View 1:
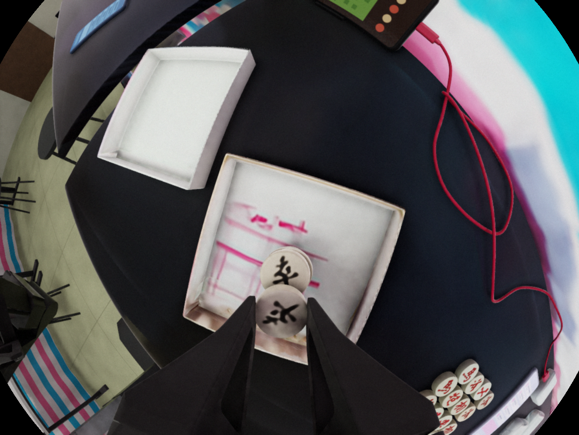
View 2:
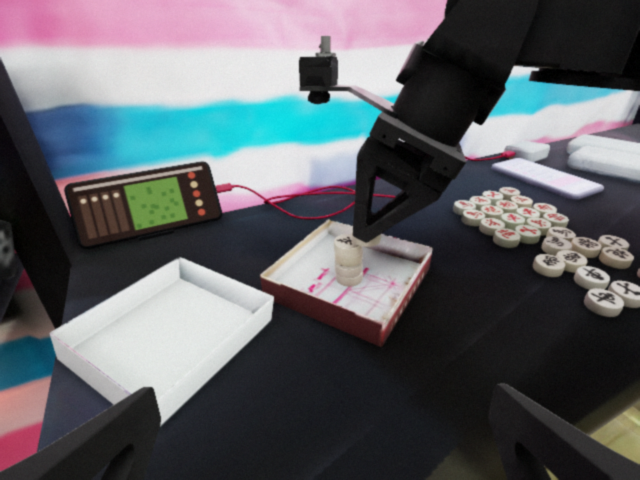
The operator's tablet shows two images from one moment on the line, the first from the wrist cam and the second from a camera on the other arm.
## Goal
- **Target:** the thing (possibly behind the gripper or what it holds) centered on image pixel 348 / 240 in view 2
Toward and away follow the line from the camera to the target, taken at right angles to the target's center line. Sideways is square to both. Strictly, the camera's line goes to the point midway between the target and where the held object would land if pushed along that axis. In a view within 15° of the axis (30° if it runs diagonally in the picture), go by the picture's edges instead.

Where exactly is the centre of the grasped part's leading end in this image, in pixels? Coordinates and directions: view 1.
(281, 307)

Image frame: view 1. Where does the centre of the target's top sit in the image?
(284, 276)

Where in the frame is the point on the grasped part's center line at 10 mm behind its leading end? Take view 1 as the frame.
(281, 315)

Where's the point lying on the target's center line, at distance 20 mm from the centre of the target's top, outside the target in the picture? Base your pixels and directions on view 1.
(278, 287)

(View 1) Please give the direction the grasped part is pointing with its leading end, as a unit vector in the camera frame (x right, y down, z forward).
[-0.01, 0.00, 1.00]

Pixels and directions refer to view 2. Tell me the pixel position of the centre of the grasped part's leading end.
(365, 240)

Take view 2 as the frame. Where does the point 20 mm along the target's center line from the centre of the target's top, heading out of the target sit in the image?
(348, 221)

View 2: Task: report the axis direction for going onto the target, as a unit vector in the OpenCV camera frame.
[0.02, 0.85, 0.53]

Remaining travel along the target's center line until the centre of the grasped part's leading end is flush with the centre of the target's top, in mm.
3.0 mm

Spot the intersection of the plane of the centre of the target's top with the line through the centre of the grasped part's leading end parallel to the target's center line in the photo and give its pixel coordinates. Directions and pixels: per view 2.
(365, 243)

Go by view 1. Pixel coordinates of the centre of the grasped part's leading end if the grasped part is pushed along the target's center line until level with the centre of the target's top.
(282, 305)

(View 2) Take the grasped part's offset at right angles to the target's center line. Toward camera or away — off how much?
3.3 mm toward the camera.

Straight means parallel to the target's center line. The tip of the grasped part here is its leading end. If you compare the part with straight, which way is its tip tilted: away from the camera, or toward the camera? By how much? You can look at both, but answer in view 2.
Toward the camera, 6 degrees

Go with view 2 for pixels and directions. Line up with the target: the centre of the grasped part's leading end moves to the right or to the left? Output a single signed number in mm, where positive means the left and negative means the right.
+15.9

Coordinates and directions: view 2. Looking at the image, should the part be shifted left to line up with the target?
Yes

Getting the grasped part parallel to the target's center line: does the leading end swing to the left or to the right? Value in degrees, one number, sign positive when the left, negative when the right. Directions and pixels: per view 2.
-1

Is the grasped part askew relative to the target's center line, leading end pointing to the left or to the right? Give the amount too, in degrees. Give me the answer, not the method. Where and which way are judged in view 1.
6° left

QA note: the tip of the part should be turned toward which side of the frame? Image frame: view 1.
Right
